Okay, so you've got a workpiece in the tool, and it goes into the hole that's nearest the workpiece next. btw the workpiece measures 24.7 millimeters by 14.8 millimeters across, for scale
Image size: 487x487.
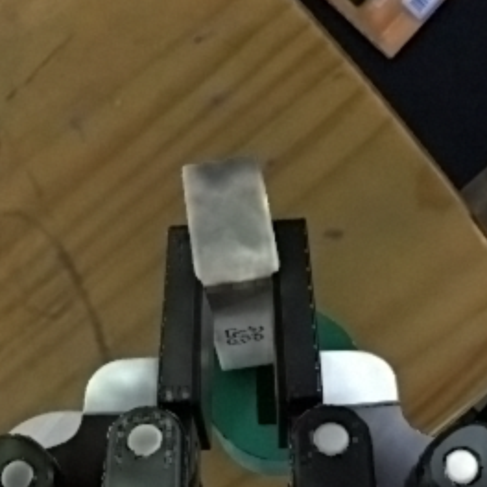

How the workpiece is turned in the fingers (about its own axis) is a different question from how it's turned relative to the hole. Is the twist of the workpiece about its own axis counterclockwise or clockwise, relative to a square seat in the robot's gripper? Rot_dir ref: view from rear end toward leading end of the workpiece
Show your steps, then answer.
Across its leading end, its midline runs from (216, 330) to (266, 322)
Square in the fingers, that would run from (216, 327) to (267, 325)
So it's rolled about 7° counterclockwise
Answer: Counterclockwise
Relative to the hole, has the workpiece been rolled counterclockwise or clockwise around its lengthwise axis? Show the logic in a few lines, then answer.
Across its leading end, its midline runs from (216, 330) to (266, 322)
Matched to the hole, that would run from (216, 327) to (267, 325)
So it's rolled about 7° counterclockwise
Answer: Counterclockwise
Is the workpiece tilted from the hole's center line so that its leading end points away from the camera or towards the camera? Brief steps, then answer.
If it were straight, the workpiece would be seen about 18° from end-on
It's seen about 15° from end-on
Its rear end leans 18 - 15 = 3° towards the camera, so its leading end points away from the camera
Answer: Away
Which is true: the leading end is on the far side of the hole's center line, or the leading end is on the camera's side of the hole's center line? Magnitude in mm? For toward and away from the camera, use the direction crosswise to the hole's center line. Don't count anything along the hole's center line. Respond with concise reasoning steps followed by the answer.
Leading end at (241, 326), hole at (283, 379)
Gap along the axis ≈ 1.3 mm
Pushed straight in, it lands at (241, 328)
Its miss has a component of 51.4 px away from the camera
Scale that way ≈ 3.33 px/mm
Offset = 51.4 / 3.33 = 15.4 mm
Answer: Far side, 15.4 mm
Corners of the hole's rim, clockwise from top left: (254, 338), (308, 335), (314, 422), (257, 425)
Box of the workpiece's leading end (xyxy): [210, 283, 273, 371]
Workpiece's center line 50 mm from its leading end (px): (234, 266)
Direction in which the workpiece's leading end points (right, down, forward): [0.08, 0.45, 0.89]
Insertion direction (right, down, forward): [0.08, 0.50, 0.86]
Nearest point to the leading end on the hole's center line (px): (284, 378)
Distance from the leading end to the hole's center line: 19.8 mm
